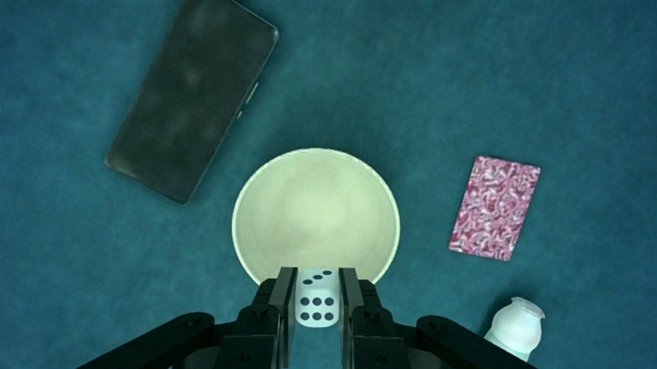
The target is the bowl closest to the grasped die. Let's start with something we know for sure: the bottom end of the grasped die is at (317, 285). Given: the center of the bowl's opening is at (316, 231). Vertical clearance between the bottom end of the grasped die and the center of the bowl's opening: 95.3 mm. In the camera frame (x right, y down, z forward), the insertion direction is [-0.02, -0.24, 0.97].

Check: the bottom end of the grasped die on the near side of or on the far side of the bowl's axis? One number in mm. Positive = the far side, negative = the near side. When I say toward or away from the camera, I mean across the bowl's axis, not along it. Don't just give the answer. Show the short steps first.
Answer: Leading end at (317, 285), bowl at (316, 231)
Gap along the axis ≈ 95.3 mm
Pushed straight in, it lands at (318, 215)
Its miss has a component of 16.6 px to the near side
Scale that way ≈ 1.38 px/mm
Offset = 16.6 / 1.38 = 12.0 mm
So: -12.0
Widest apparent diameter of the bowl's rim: 161 px
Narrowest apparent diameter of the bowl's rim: 150 px
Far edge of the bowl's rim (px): (314, 303)
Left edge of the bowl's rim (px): (235, 229)
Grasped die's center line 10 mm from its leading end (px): (317, 297)
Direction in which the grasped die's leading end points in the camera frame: [-0.03, -0.26, 0.97]
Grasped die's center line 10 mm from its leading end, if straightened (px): (317, 297)
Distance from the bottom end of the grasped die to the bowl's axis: 12.1 mm
